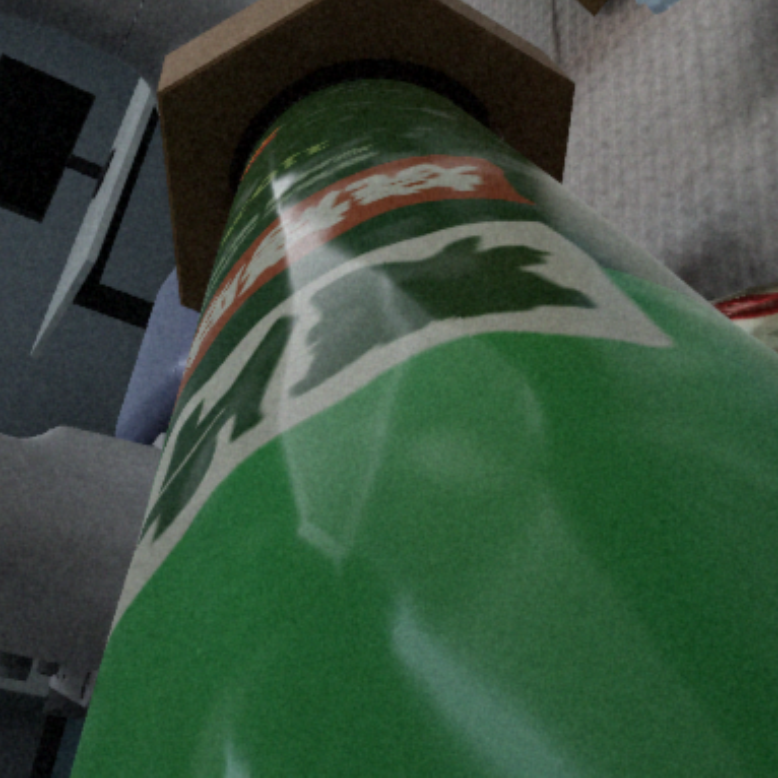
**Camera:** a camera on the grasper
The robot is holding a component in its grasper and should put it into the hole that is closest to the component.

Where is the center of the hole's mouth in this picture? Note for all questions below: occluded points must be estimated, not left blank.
(372, 198)

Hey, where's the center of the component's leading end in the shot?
(374, 213)

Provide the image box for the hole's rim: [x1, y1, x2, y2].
[226, 58, 510, 318]

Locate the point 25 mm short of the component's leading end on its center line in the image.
(382, 241)

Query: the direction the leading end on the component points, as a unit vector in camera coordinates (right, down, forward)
[-0.11, -0.30, 0.95]

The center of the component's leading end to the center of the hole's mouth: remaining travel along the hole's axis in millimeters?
8.0 mm

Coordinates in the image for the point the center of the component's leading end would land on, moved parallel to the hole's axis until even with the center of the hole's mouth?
(370, 199)

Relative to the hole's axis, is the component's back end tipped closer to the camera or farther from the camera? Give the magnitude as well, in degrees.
13.0° closer

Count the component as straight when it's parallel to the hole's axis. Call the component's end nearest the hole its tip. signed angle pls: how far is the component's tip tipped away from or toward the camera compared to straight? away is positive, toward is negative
+13.0°
